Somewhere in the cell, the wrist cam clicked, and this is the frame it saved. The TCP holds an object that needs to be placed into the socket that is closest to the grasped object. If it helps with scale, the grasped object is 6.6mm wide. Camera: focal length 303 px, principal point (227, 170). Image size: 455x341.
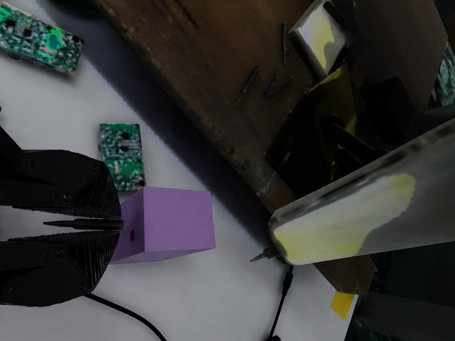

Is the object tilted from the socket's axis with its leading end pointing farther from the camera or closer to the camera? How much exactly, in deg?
0.2 deg closer
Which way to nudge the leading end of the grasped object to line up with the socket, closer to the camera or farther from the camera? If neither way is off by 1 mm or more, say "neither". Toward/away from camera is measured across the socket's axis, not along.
Closer
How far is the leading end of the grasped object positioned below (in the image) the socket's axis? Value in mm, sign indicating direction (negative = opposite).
-6.8
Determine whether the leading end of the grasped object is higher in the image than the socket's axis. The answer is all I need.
Yes
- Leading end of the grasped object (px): (122, 224)
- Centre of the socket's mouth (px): (132, 235)
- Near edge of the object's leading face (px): (124, 224)
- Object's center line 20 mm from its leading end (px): (89, 224)
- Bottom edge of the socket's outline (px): (131, 241)
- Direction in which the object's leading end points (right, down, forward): [0.80, 0.13, 0.58]
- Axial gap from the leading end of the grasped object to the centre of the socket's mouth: 5.6 mm
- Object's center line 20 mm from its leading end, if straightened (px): (89, 224)
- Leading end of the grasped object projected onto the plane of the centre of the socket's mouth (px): (130, 224)
